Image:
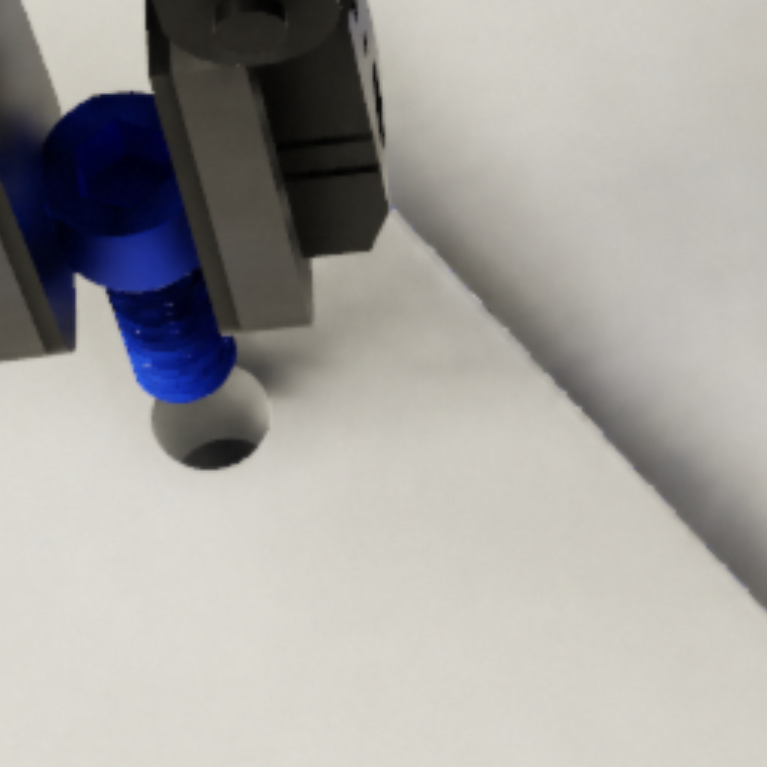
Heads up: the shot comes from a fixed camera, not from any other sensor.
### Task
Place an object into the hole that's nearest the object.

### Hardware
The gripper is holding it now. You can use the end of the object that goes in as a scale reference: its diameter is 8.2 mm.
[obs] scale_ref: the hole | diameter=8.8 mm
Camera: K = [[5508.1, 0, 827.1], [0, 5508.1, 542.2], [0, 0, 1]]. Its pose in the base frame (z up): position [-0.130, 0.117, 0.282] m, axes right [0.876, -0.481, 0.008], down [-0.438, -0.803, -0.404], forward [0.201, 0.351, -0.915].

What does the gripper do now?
Swing the object's top 3 deg right and 5 deg towards the camera, pivoting on its leading end. Move the object 1 mm right and 4 mm towards the camera. Then push it straight in.

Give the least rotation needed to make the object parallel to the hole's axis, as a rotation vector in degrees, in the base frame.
[6, 1, 0]

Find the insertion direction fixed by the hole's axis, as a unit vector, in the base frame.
[0.00, 0.00, -1.00]
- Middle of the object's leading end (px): (184,357)
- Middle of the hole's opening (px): (211,415)
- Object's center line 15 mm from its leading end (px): (152,257)
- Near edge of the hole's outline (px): (222,467)
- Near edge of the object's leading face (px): (194,402)
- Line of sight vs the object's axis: 32 deg
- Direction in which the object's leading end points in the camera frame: [0.06, 0.47, 0.88]
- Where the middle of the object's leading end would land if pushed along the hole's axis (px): (189,375)
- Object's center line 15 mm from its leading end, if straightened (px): (165,270)
